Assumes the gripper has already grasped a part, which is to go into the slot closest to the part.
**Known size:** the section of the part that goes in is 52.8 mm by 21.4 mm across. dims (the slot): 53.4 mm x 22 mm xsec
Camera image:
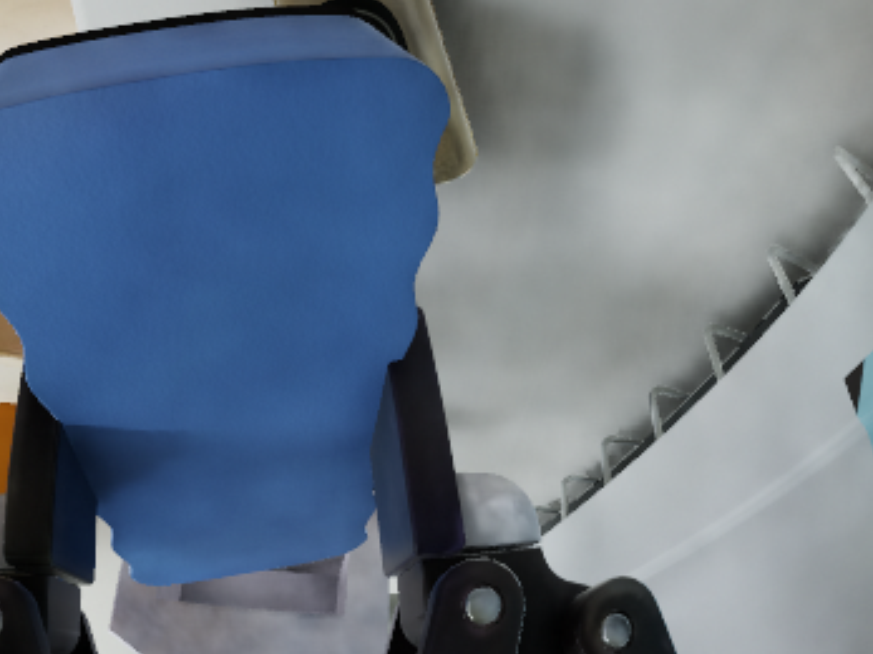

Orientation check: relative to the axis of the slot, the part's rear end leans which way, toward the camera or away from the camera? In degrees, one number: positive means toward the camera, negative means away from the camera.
-6.7
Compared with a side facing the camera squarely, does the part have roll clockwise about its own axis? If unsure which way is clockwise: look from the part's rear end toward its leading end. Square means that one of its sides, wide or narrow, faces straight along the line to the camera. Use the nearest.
no
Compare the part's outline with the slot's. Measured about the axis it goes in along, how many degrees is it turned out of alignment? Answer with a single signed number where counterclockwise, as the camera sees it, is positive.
+15.7 degrees
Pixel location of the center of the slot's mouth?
(253,571)
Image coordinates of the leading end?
(245,532)
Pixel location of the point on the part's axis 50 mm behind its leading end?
(228,391)
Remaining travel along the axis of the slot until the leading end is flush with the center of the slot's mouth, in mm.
Hard to tell at this size: roughly 29 to 47 mm. A closer look would settle it.
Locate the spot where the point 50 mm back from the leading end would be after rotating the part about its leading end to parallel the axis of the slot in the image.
(227,421)
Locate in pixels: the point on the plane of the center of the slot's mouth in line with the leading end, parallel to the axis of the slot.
(252,571)
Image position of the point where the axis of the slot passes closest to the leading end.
(246,531)
